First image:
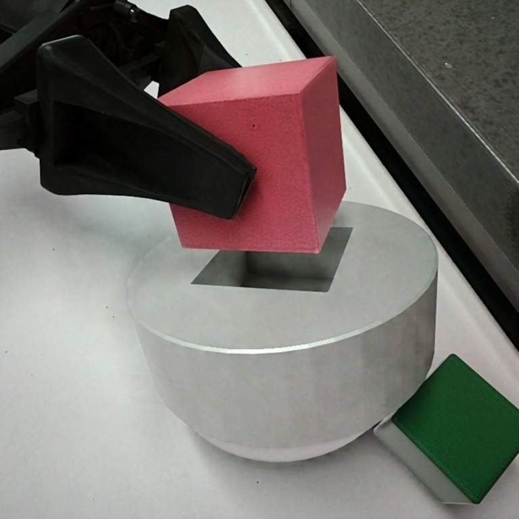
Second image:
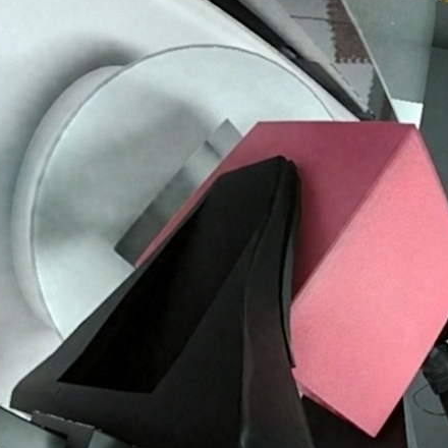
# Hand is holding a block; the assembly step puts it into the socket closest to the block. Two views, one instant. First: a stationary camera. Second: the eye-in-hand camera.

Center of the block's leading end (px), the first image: (269, 217)
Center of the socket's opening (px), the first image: (276, 253)
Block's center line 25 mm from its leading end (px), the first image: (260, 165)
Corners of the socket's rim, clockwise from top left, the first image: (240, 226), (353, 227), (328, 292), (189, 284)
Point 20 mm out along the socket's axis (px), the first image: (271, 214)
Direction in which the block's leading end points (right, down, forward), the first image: [0.16, 0.84, 0.51]
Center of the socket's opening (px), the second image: (226, 235)
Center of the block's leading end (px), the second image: (252, 246)
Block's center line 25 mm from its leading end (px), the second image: (302, 263)
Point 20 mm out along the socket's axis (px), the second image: (255, 243)
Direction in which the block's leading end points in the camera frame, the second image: [-0.63, -0.22, 0.75]
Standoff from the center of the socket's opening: 19 mm
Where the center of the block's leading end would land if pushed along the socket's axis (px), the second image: (225, 237)
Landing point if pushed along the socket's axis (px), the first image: (274, 254)

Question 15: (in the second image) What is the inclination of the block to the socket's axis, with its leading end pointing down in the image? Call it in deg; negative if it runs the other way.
-1

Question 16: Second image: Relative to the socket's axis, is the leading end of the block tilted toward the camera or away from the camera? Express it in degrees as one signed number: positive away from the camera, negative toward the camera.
-4

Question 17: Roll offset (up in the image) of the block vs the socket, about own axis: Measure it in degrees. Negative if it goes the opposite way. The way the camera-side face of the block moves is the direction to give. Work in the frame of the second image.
0
